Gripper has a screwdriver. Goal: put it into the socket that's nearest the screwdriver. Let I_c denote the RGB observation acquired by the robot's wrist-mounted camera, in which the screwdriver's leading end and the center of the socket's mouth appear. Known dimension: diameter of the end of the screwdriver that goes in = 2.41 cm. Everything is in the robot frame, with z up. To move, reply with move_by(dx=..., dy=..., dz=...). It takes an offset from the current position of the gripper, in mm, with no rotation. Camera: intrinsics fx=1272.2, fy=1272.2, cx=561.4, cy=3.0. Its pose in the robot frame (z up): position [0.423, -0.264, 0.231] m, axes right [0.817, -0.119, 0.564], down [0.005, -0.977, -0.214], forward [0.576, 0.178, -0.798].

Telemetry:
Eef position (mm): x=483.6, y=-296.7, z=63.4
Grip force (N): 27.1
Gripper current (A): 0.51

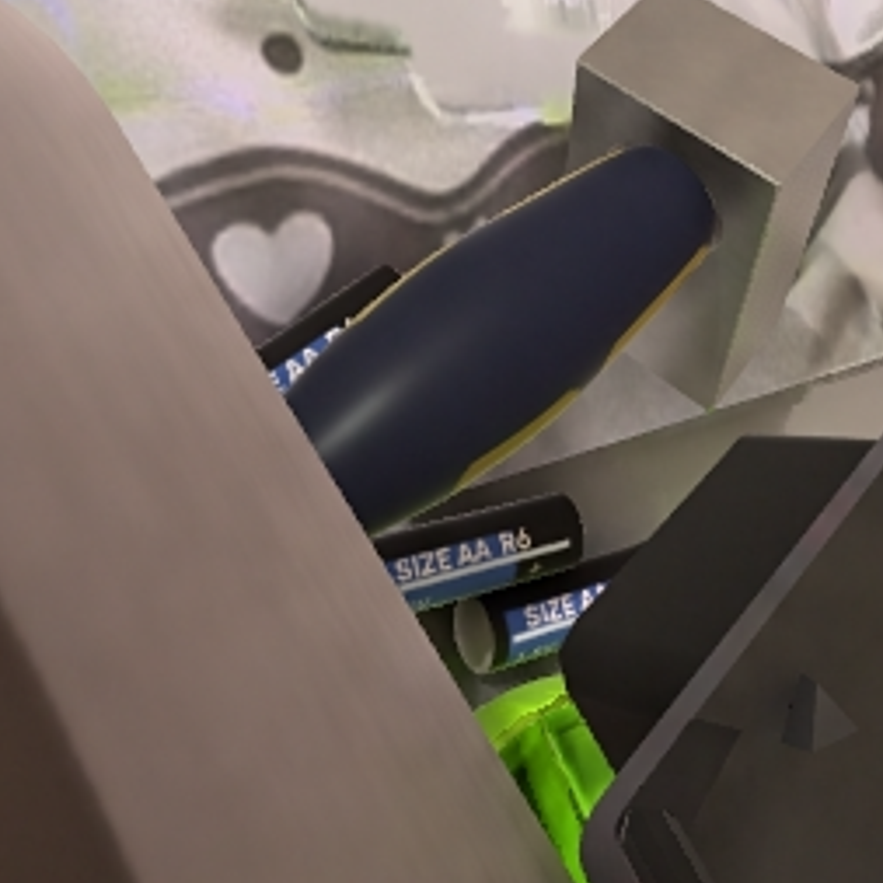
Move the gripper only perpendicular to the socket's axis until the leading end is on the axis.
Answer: move_by(dx=1.6, dy=-2.4, dz=-9.2)
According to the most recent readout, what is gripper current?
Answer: 0.51 A
